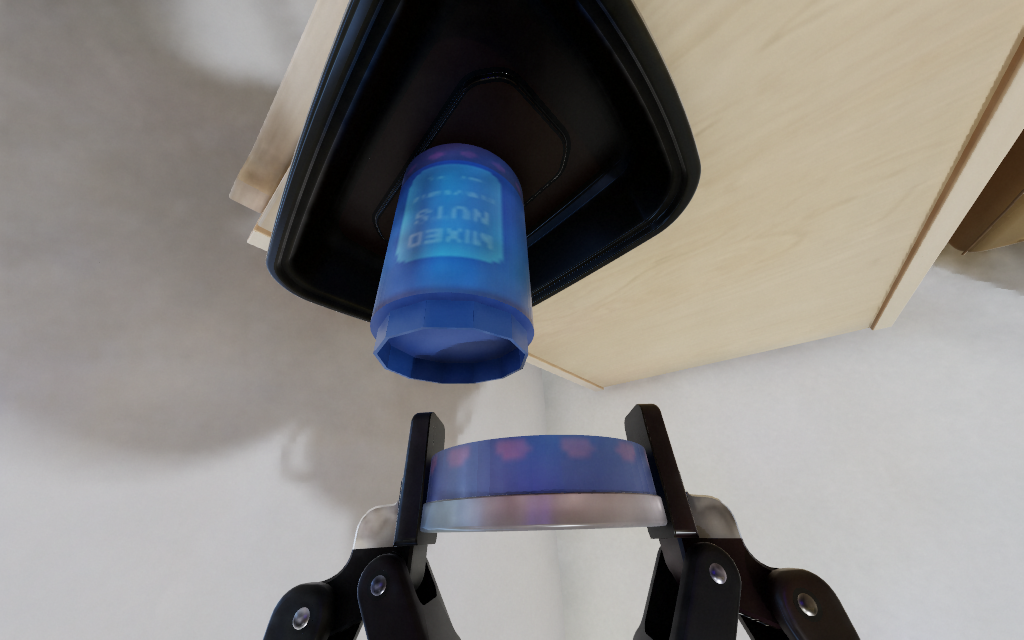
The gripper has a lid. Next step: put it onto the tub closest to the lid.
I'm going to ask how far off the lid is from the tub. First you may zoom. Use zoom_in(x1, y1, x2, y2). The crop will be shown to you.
zoom_in(220, 90, 770, 640)
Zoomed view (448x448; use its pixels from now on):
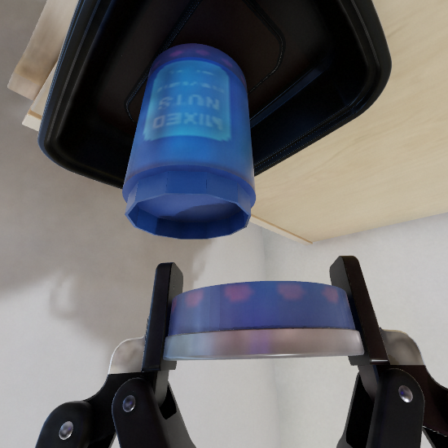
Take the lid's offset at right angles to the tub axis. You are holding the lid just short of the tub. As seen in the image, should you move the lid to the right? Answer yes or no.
No
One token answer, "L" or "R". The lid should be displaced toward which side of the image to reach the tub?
L
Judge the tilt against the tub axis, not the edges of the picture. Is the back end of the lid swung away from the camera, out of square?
No
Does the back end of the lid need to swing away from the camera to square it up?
Yes
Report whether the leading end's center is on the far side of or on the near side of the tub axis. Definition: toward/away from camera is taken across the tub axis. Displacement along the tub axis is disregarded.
near side
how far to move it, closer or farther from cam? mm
farther, 9.7 mm
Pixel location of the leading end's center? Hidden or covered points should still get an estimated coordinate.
(257, 301)
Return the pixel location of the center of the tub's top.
(190, 221)
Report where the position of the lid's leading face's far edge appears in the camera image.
(249, 313)
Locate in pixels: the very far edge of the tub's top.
(196, 239)
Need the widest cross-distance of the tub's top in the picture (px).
124
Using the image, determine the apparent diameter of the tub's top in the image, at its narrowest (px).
45
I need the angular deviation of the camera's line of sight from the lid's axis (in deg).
81
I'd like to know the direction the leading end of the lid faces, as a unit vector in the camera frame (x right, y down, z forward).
[-0.02, -0.82, 0.57]
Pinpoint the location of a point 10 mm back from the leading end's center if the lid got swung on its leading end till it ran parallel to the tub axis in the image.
(259, 328)
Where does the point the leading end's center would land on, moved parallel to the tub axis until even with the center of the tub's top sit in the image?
(251, 214)
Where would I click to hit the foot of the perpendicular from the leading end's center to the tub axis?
(185, 305)
